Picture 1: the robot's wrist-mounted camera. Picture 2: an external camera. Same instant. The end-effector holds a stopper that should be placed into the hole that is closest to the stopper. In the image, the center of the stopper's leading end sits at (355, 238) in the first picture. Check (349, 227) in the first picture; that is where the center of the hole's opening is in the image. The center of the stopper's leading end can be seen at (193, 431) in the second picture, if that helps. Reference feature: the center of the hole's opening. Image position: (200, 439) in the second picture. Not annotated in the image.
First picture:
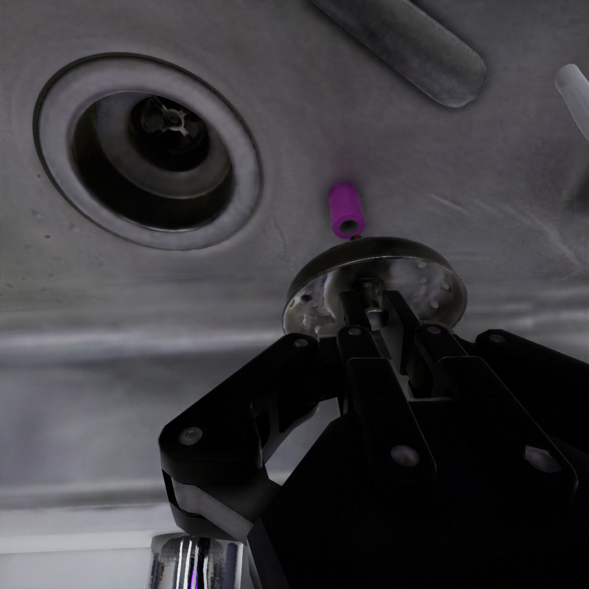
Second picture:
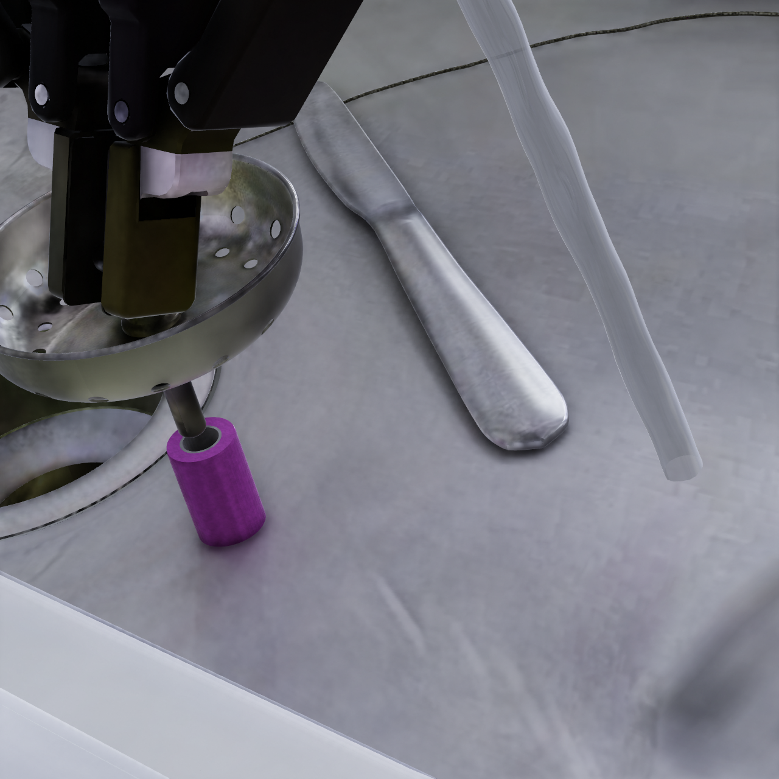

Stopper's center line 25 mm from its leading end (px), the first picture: (362, 274)
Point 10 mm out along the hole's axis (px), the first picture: (351, 240)
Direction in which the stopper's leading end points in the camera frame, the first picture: [-0.04, -0.78, 0.63]
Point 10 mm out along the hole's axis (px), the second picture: (188, 406)
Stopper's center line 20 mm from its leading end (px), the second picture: (168, 363)
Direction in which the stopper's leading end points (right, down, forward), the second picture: [0.24, 0.78, 0.57]
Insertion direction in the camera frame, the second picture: [0.24, 0.79, 0.57]
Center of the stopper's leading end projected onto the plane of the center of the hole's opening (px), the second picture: (200, 449)
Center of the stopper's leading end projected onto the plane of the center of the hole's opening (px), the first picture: (354, 231)

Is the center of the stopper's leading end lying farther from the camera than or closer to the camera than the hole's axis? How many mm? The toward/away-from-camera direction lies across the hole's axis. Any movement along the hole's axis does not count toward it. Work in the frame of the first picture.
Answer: 3.5 mm farther

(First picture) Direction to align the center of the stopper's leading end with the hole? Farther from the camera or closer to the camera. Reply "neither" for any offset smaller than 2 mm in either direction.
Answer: Closer

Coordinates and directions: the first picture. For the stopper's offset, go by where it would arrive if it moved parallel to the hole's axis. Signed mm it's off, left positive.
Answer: -2.2 mm
